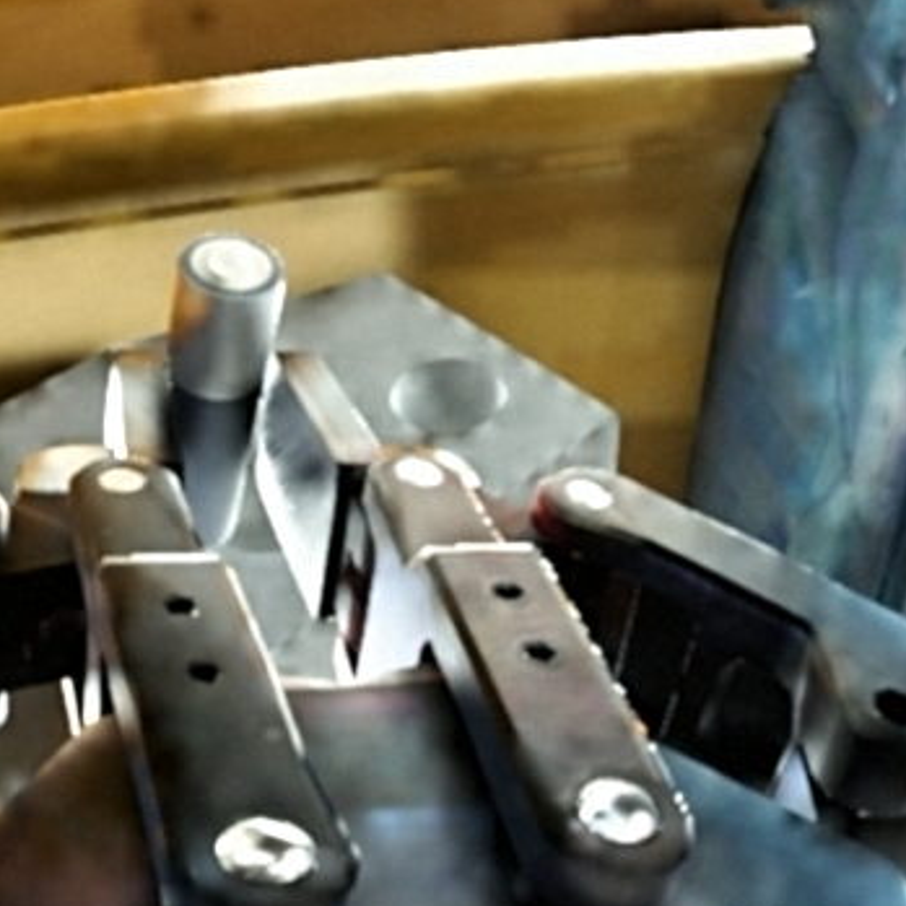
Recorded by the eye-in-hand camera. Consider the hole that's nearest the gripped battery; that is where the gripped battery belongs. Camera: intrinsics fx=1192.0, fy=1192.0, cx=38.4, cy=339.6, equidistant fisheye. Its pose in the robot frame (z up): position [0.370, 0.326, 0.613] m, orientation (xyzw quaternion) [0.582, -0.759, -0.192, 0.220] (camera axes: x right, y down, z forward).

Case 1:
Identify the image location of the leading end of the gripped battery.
(189, 518)
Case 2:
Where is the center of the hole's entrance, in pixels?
(266, 507)
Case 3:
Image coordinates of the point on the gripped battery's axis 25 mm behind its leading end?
(209, 402)
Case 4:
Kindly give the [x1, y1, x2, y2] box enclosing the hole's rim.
[205, 464, 329, 553]
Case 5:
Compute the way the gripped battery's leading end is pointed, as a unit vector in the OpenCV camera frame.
[-0.02, 0.76, 0.65]
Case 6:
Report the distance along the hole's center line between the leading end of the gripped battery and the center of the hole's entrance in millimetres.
4.3 mm
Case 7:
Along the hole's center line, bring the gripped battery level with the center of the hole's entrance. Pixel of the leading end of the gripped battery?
(193, 537)
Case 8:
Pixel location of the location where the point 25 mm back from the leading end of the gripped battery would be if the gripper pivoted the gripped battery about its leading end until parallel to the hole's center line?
(159, 395)
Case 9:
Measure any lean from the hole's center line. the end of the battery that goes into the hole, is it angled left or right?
left
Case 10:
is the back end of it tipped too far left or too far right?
right
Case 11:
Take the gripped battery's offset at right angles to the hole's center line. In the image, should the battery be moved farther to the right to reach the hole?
Yes
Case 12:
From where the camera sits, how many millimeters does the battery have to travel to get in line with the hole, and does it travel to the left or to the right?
12.3 mm, to the right
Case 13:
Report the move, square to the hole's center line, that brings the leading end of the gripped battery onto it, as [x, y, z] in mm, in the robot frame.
[0.3, -12.6, -1.9]
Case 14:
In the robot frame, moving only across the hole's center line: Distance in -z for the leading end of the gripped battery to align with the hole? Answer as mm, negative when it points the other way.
1.9
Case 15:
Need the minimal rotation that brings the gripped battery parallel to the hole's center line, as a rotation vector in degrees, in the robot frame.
[0, 8, 15]
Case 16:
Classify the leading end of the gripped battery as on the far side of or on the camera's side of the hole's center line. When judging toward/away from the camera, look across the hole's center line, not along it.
camera's side
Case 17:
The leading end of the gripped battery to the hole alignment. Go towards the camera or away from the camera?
away
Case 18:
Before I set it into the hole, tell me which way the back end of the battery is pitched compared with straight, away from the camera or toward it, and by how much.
Toward the camera by 6°
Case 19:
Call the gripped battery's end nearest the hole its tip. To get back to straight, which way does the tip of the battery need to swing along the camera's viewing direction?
Toward the camera
